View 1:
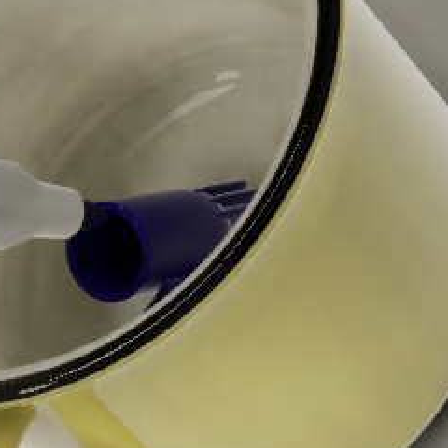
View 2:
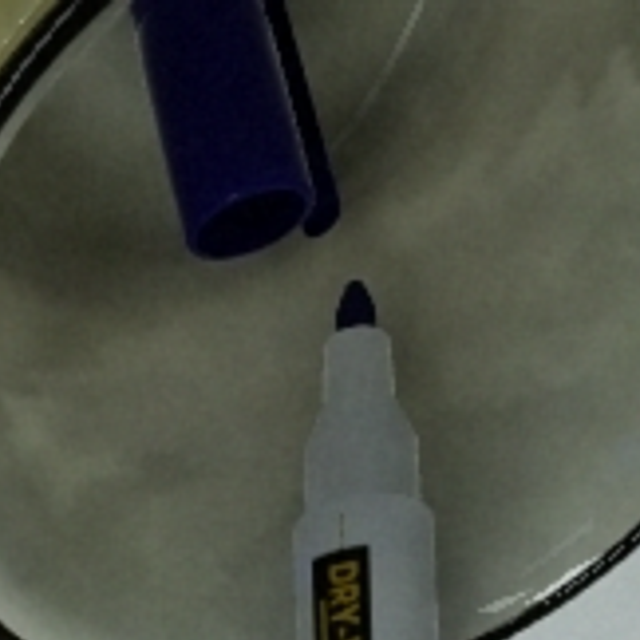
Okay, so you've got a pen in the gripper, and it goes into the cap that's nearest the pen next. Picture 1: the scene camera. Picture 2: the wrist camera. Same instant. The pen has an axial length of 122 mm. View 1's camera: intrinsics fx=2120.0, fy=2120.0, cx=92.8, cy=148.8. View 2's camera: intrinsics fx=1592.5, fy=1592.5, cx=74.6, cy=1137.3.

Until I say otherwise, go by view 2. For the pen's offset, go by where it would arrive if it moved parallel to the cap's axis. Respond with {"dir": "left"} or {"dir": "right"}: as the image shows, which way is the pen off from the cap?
{"dir": "right"}
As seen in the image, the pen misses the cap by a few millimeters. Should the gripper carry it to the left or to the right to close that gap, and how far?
To the left, 9.5 mm
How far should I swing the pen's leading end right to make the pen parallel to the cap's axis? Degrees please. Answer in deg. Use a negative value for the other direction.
-11
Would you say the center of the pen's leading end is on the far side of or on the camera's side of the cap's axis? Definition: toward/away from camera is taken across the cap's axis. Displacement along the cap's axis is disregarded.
camera's side
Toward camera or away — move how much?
6.9 mm away from the camera.
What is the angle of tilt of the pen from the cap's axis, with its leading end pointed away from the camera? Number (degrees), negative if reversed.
12
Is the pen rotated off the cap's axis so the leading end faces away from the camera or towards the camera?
away
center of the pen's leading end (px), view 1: [104, 217]
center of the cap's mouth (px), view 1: [106, 252]
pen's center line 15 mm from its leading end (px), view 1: [27, 208]
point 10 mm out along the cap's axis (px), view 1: [67, 261]
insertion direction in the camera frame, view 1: [0.57, -0.09, 0.81]
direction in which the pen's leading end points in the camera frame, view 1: [0.72, 0.11, 0.68]
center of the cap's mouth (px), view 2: [250, 223]
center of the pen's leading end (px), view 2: [354, 281]
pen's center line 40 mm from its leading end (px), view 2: [366, 627]
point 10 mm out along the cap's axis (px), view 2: [272, 308]
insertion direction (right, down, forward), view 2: [-0.26, -0.96, -0.05]
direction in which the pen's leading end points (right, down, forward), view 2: [-0.02, -1.00, 0.09]
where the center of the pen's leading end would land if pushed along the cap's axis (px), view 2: [324, 163]
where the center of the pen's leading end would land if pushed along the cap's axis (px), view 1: [155, 207]
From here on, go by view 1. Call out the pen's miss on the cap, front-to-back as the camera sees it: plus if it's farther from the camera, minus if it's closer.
-10.6 mm
